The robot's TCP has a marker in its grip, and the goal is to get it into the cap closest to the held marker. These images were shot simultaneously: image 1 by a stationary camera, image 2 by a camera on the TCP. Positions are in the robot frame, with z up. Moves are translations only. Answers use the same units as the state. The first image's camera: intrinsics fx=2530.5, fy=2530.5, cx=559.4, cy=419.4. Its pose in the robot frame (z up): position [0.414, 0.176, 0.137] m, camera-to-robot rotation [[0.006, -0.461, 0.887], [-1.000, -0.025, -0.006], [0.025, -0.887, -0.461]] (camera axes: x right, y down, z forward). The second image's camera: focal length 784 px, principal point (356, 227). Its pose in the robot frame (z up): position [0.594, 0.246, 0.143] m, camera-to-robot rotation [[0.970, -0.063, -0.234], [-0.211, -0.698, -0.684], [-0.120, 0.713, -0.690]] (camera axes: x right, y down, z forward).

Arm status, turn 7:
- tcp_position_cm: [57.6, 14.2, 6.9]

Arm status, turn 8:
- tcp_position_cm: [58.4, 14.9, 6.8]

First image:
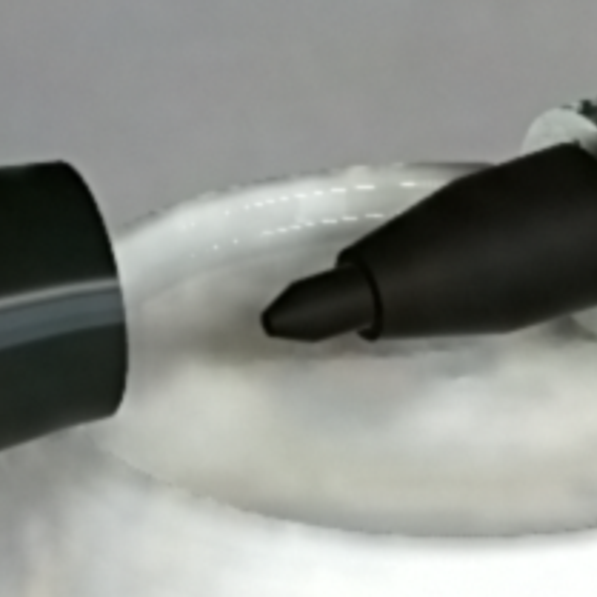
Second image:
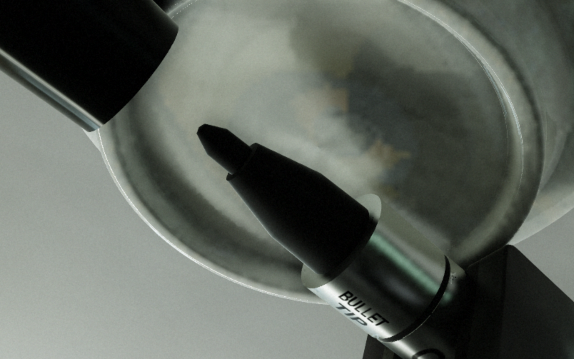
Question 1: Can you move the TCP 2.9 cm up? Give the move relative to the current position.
[0.0, 0.0, 2.9]
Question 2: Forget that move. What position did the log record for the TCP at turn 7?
[57.6, 14.2, 6.9]
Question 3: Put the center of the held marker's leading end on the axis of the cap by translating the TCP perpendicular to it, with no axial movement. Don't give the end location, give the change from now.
[0.2, 0.1, 0.3]
